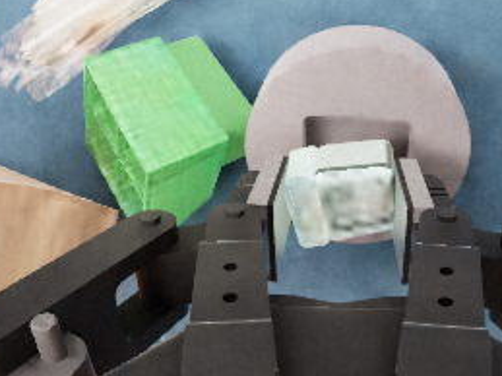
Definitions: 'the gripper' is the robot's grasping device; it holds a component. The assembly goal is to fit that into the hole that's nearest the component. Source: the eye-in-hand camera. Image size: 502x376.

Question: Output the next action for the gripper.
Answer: Swing the component's back end 4° away from the camera, pivoting on its leading end. Twist it 11° clockwise, as seen from its back end. Shift the component 4 mm right. Then slide it straight in.

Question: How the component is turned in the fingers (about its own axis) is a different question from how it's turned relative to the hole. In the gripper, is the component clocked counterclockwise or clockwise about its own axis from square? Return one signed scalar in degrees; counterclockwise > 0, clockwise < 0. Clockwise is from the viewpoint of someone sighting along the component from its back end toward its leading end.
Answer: 12

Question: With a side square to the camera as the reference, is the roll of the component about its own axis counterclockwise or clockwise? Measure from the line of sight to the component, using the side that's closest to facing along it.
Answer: counterclockwise

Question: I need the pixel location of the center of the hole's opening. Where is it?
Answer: (358, 155)

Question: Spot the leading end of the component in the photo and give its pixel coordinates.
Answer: (344, 175)

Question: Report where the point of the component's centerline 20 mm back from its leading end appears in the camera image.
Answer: (344, 207)

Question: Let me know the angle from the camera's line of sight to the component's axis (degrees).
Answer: 28°

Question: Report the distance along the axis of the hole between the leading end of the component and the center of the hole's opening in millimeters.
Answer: 12 mm

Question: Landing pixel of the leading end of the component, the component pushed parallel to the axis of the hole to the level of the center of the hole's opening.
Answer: (345, 155)
